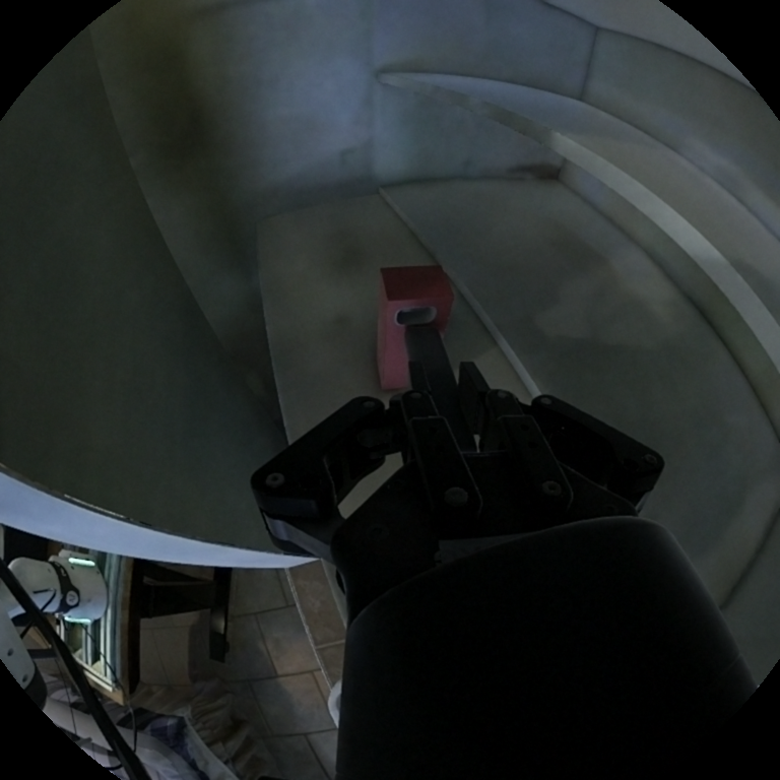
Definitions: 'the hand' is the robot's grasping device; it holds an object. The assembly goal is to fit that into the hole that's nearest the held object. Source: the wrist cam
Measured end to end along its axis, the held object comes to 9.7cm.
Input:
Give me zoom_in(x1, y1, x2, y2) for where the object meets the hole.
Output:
zoom_in(310, 290, 510, 490)
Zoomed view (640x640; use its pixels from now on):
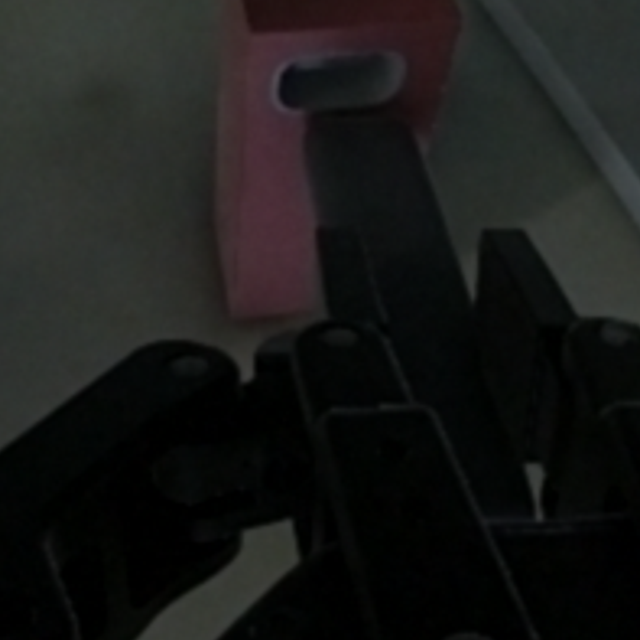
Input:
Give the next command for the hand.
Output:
Tilt the object's back end 11° away from the camera, pivoting on its leading end. Move the object 1.4 cm towards the camera. Then slide it straight in.
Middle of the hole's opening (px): (339, 82)
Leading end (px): (354, 134)
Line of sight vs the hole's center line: 49°
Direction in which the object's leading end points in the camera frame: [-0.11, -0.75, 0.65]
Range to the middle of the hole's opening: 20.9 cm
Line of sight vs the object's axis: 41°
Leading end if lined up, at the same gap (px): (342, 91)
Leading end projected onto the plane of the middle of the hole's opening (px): (351, 125)
